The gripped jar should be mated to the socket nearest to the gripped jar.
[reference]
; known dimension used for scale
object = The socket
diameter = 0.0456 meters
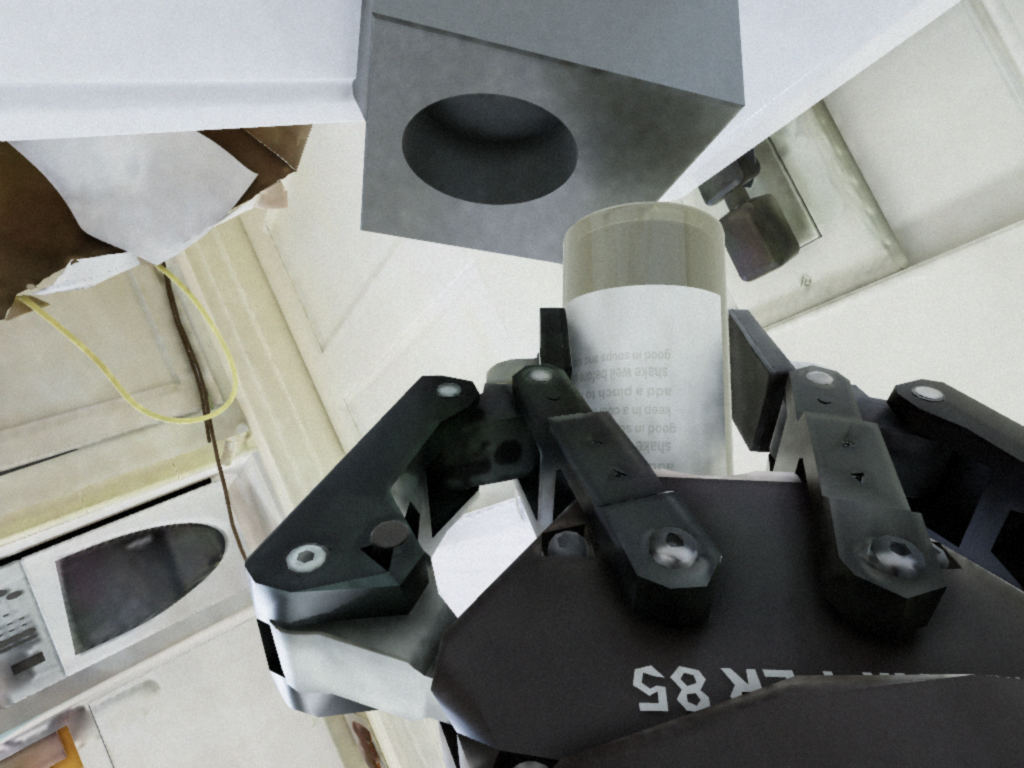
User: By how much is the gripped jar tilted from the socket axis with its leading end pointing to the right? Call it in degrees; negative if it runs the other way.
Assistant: -1
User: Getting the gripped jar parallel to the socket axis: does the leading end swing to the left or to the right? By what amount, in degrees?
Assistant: 1° right
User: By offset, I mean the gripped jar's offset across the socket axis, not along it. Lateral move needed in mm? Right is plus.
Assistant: -41 mm
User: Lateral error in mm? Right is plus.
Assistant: 41 mm
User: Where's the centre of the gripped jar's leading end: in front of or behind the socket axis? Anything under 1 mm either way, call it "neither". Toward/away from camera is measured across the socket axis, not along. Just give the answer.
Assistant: Behind
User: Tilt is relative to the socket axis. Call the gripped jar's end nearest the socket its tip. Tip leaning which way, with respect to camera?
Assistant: Toward the camera.
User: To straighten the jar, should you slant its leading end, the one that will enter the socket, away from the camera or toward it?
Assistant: away
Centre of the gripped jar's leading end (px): (641, 234)
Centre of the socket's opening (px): (490, 156)
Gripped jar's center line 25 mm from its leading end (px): (642, 321)
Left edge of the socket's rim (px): (404, 157)
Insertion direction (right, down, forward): [0.05, -0.96, 0.27]
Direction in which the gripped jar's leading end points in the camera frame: [0.02, -0.98, 0.17]
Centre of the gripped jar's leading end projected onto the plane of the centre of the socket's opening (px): (641, 192)
